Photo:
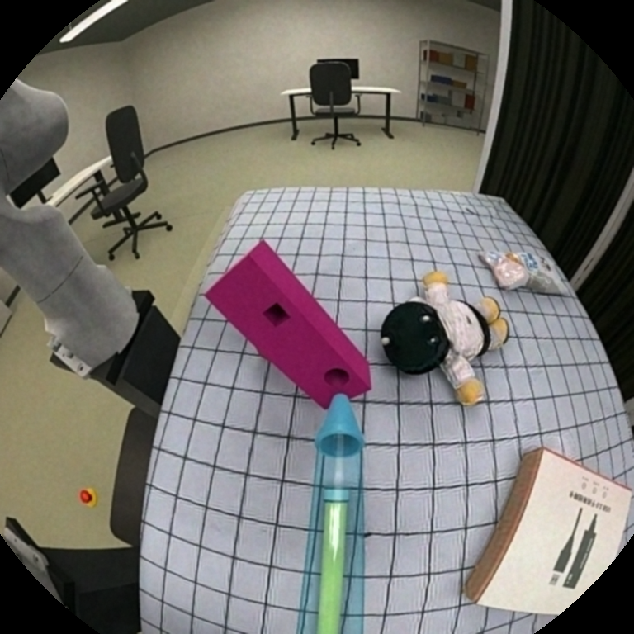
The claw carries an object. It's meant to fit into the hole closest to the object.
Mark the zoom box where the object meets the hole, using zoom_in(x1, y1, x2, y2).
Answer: zoom_in(250, 340, 410, 500)
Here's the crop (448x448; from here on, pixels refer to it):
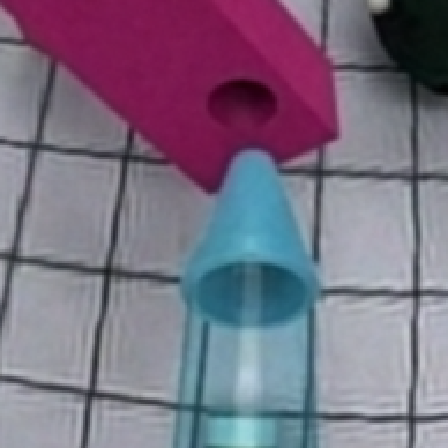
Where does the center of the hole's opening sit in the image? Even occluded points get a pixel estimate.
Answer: [242, 105]
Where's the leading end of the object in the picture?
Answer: [252, 162]
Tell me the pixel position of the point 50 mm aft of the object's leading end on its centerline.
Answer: [249, 309]
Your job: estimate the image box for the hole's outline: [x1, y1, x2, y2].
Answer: [206, 79, 277, 129]
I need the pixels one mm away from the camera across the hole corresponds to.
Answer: 2.4
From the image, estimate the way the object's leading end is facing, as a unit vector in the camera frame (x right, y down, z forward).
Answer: [0.08, -0.44, 0.89]
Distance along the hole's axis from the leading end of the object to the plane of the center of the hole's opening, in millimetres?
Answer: 19.4 mm
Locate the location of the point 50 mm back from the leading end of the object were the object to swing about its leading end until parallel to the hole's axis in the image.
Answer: [249, 318]
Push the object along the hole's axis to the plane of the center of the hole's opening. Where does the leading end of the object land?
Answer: [253, 113]
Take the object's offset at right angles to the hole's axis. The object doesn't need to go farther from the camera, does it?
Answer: No, it doesn't.
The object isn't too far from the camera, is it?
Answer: Yes, it is.
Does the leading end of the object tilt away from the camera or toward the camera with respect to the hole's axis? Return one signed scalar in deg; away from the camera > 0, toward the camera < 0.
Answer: 5
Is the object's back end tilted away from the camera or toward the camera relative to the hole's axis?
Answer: toward
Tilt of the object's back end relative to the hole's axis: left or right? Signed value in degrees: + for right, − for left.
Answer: 0
